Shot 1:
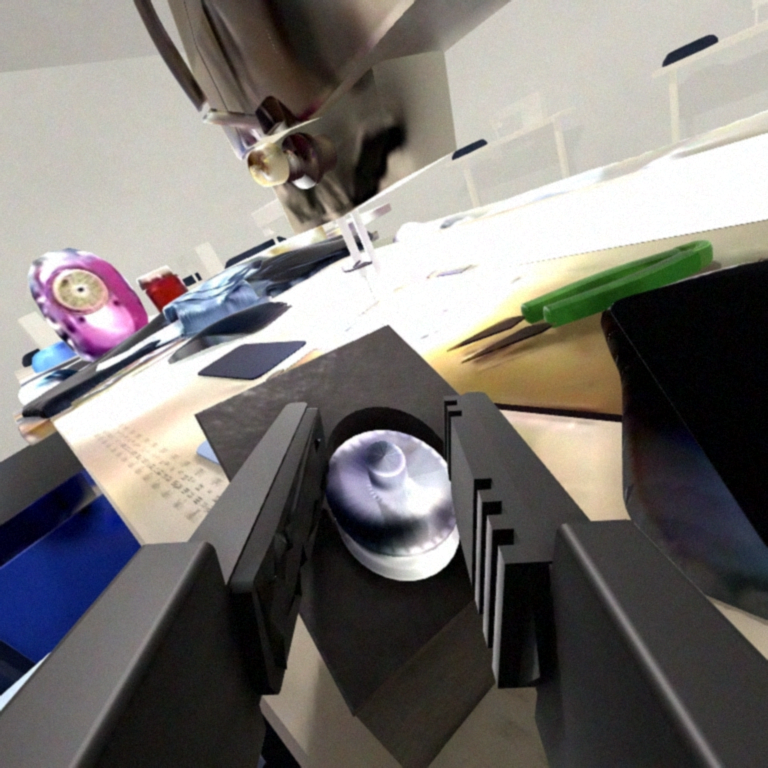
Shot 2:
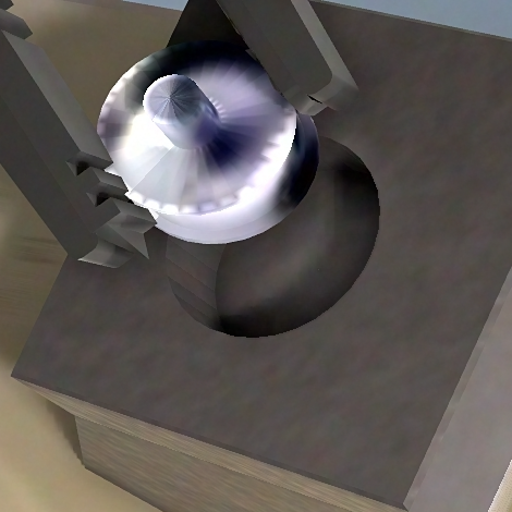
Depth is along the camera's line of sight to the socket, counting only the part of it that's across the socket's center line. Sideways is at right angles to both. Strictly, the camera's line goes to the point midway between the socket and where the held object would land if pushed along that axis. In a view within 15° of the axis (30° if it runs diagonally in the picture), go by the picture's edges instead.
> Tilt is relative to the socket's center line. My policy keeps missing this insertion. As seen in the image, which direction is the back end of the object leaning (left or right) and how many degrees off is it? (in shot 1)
Left, 9 degrees
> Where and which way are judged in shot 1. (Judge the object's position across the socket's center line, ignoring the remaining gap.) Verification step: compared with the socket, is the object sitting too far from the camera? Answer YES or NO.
NO
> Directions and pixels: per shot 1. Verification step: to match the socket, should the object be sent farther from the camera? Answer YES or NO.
YES
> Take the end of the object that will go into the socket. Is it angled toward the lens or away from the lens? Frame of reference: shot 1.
Toward the lens
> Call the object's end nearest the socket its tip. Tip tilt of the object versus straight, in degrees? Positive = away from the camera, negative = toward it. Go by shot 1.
-5°
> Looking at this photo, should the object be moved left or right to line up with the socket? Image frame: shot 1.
It should be moved left.
